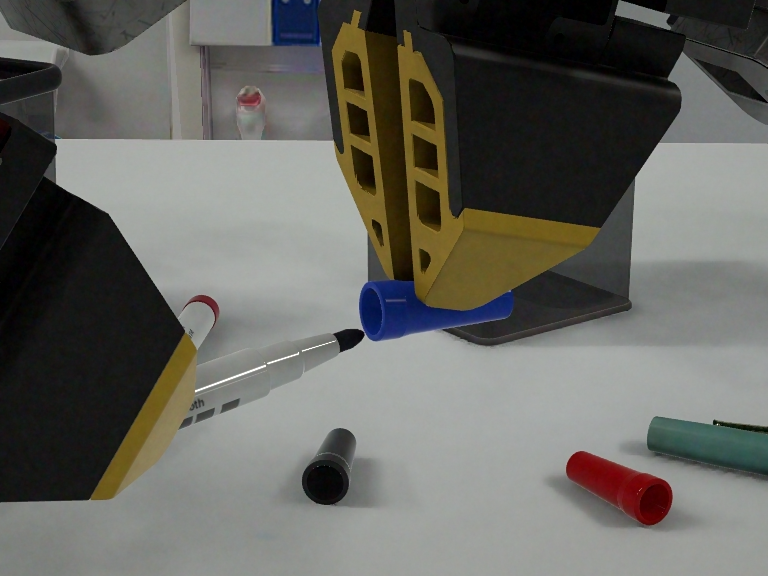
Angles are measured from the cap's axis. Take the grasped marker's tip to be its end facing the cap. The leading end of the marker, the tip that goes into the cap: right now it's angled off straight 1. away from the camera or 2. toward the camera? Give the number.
1

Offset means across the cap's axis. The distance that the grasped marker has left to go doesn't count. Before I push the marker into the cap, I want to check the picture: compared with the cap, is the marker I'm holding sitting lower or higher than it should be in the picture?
lower

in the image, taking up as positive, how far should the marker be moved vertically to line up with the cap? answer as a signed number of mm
+4.7 mm

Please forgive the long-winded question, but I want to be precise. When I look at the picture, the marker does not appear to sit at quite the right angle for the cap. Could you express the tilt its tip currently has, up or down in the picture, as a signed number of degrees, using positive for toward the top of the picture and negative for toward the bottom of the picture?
+12°
